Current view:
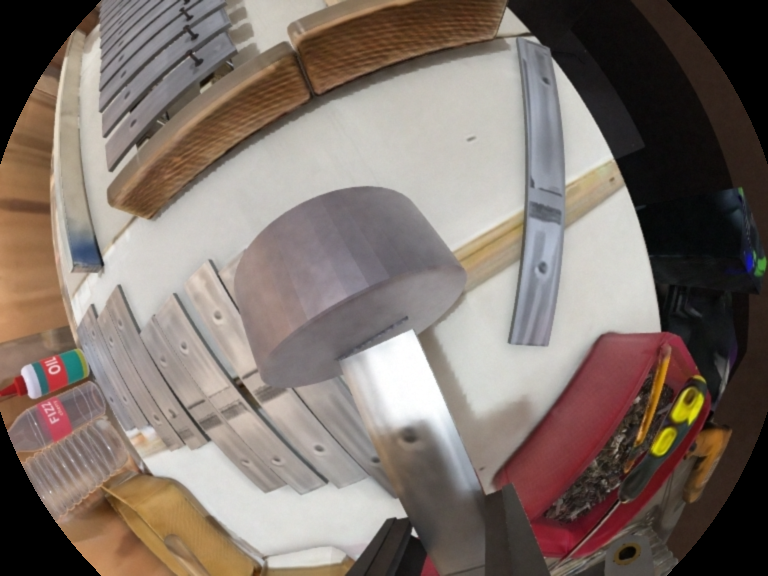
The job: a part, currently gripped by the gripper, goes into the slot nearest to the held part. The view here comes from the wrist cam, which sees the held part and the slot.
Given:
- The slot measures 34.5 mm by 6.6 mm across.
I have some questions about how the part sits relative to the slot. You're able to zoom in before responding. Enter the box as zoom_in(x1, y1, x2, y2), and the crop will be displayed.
zoom_in(220, 176, 620, 576)
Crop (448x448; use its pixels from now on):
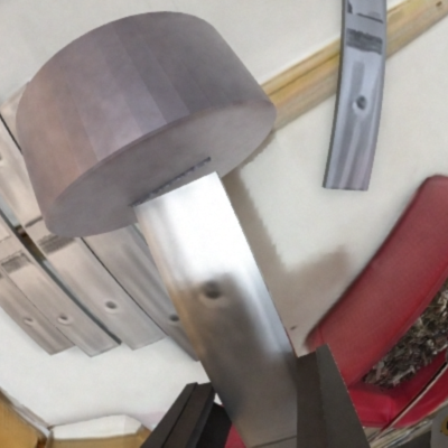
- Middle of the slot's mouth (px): (169, 183)
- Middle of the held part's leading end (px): (174, 190)
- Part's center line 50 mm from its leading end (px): (229, 316)
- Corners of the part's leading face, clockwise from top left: (132, 207), (216, 171), (218, 172), (137, 207)
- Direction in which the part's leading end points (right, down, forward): [-0.38, -0.88, 0.29]
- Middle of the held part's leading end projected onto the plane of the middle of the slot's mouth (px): (170, 183)
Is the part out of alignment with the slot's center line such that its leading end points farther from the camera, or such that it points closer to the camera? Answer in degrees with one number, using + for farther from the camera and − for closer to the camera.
-6
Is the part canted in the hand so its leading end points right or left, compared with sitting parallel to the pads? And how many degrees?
Right, 1°
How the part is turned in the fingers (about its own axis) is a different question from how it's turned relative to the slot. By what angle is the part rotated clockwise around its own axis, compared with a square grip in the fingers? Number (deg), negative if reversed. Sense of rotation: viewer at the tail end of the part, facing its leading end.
5
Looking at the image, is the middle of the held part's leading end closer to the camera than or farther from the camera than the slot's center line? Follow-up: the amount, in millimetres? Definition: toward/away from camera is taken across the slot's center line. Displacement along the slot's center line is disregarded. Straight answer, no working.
Farther, 0.6 mm
